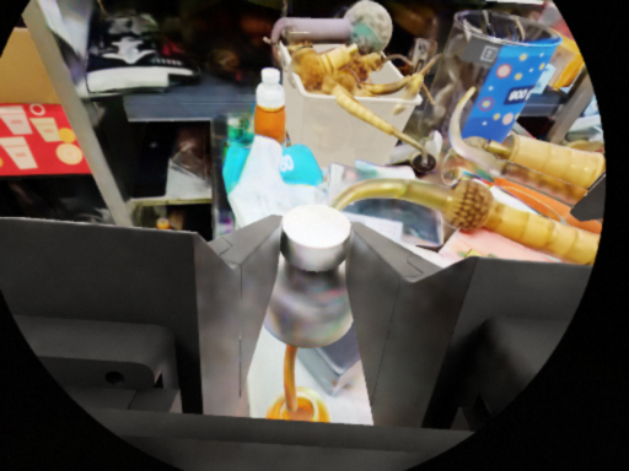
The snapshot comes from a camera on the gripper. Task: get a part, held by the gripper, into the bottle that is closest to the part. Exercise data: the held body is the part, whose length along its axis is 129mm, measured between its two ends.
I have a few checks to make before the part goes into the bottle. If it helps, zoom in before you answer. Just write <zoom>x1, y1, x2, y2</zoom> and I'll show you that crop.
<zoom>240, 341, 370, 471</zoom>
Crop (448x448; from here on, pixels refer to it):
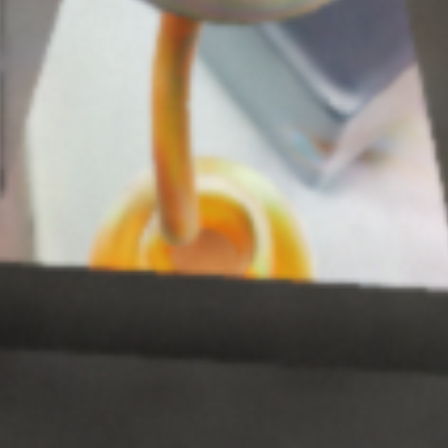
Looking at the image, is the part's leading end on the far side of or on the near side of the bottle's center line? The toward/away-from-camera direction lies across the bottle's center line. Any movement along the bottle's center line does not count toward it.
Near side
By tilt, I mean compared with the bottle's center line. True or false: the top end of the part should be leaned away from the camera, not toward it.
False
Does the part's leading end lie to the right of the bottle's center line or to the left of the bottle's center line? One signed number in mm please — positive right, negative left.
-5
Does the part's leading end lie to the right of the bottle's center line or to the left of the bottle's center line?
Left
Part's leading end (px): x=178, y=227
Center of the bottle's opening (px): x=210, y=237
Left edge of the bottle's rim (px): x=166, y=228
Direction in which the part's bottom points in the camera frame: [-0.09, 0.77, 0.64]
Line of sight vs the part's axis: 24°
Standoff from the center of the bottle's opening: 7 mm
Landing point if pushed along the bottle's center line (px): x=176, y=241
